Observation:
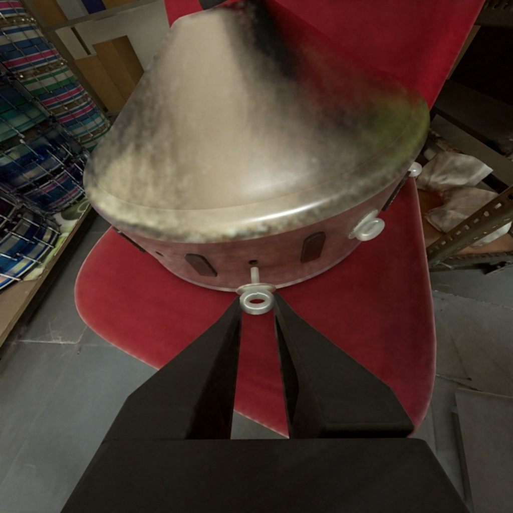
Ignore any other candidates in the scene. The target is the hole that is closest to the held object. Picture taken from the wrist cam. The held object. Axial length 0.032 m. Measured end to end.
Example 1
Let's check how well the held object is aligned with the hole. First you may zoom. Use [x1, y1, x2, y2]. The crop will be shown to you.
[210, 220, 310, 320]
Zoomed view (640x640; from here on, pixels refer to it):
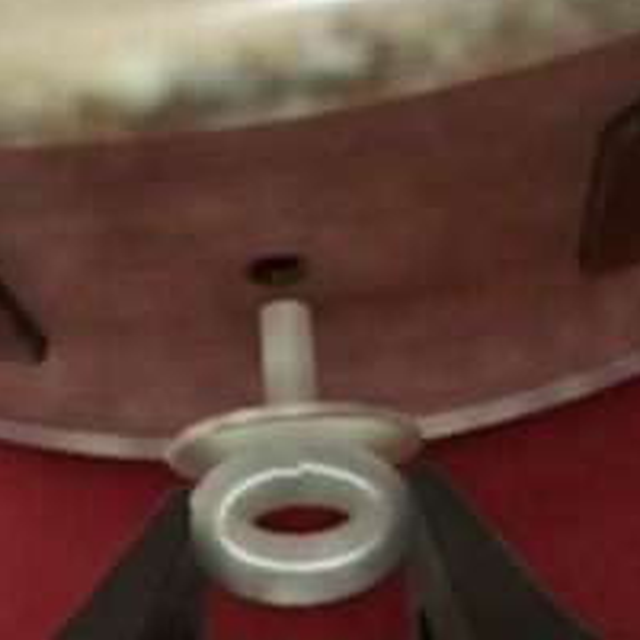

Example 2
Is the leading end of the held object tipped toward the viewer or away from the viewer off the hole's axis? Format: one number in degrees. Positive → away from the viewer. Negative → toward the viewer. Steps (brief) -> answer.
Leading end at [284, 311]
30 mm back along its center line: [306, 586]
If it were straight, that would be at [303, 581]
The difference has a component of 6.0 px away from the viewer
At about 2.41 px/mm, that's 6.0 / 2.41 = 2.5 mm
Its back end leans asin(2.5 / 30) = 5° that way, so its leading end points toward the viewer
Final answer: -5

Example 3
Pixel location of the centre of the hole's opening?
[277, 271]

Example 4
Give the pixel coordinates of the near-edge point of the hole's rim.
[276, 258]

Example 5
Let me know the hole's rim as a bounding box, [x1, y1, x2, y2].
[250, 258, 304, 285]

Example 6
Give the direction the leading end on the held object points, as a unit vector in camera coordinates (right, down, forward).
[-0.08, -0.89, 0.45]

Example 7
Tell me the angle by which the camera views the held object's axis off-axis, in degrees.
67

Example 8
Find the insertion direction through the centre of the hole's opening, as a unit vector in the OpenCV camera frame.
[-0.07, -0.85, 0.53]

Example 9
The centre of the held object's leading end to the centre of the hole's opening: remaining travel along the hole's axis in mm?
5.0 mm

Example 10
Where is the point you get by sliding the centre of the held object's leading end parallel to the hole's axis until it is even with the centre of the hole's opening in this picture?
[282, 273]
